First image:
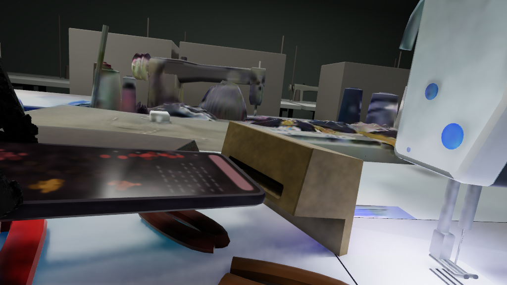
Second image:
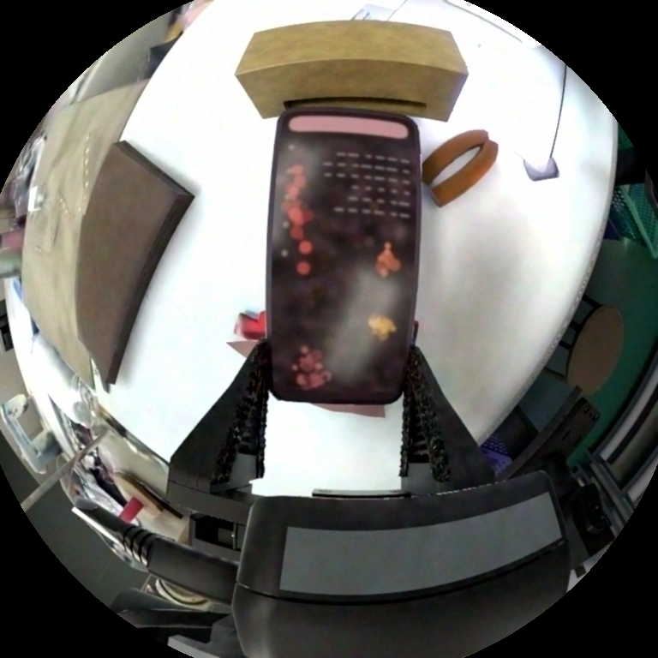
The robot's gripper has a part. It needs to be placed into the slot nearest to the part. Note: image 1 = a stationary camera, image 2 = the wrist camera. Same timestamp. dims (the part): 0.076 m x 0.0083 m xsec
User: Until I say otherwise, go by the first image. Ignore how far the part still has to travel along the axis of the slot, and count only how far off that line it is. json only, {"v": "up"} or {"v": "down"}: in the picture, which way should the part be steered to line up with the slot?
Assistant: {"v": "up"}
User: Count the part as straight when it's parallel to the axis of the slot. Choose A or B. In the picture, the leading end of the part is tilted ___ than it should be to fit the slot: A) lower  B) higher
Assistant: B
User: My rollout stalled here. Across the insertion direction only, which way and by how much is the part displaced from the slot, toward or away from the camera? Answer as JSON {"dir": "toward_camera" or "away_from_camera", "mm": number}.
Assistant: {"dir": "away_from_camera", "mm": 3}
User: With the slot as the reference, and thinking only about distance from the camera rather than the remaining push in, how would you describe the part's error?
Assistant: Further from the camera than the target
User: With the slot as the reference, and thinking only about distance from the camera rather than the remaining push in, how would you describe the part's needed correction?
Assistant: Closer to the camera
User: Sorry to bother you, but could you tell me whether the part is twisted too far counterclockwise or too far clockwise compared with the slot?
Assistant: Clockwise
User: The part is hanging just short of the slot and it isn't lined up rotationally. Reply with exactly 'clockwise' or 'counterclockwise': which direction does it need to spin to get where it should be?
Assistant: counterclockwise
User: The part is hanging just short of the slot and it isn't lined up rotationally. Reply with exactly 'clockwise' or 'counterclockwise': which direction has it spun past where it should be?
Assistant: clockwise
